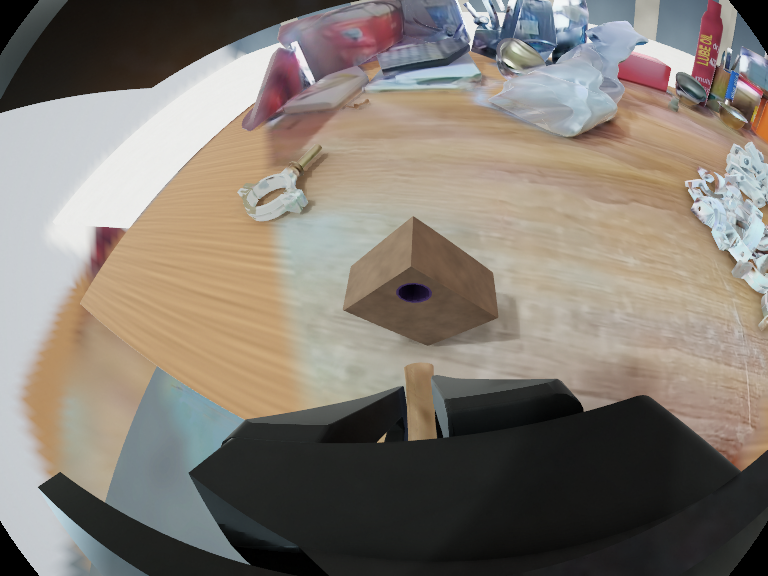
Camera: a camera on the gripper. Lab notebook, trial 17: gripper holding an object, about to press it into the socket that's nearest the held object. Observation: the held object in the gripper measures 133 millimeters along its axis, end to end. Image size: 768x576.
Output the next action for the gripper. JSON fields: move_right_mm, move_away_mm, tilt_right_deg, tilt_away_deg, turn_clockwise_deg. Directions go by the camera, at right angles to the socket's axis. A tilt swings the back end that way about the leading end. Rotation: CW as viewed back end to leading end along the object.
{"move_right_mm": -3.5, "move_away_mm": 4.6, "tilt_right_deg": -7, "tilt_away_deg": 1, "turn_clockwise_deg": 0}
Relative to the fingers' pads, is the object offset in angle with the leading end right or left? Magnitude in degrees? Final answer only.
0°
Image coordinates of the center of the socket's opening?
(414, 293)
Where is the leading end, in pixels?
(418, 367)
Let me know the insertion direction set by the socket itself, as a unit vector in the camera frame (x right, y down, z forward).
[0.09, -0.83, 0.55]
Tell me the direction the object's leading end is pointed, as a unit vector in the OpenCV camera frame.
[-0.02, -0.82, 0.56]
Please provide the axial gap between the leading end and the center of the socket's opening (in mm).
37.5 mm
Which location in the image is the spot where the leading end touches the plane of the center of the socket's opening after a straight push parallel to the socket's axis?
(421, 288)
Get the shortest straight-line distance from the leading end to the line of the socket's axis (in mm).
5.8 mm
